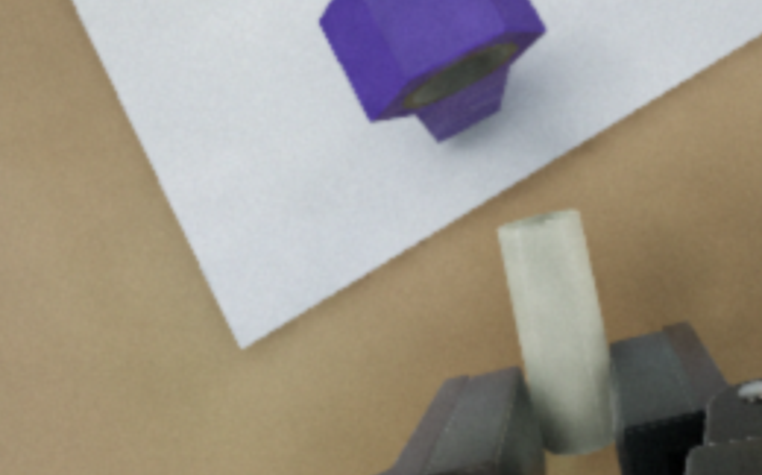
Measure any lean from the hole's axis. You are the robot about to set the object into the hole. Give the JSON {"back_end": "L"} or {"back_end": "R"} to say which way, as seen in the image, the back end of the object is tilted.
{"back_end": "L"}
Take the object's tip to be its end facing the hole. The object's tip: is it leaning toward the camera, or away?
toward
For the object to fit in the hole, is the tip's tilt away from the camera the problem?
No
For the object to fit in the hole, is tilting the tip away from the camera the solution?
Yes
